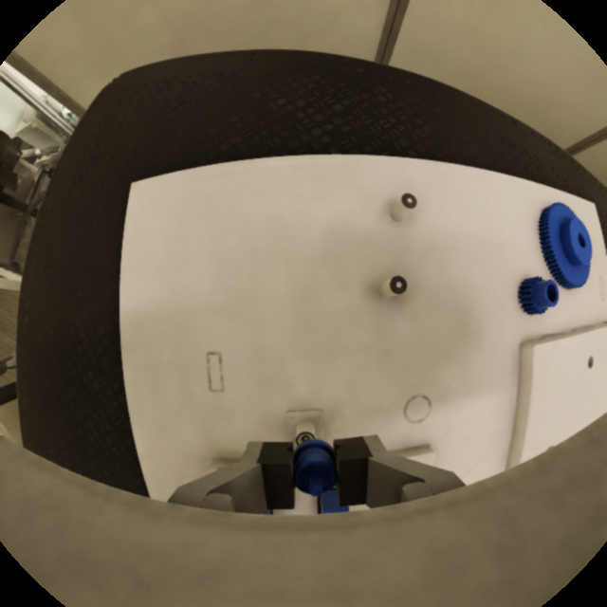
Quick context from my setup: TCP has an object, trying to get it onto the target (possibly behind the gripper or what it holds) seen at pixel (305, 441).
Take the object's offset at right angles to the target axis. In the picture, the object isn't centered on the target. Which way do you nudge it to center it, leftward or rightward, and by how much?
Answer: Leftward, 3.0 mm
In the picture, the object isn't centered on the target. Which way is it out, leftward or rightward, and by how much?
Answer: Rightward, 3.0 mm
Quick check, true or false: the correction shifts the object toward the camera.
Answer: False
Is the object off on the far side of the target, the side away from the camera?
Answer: No
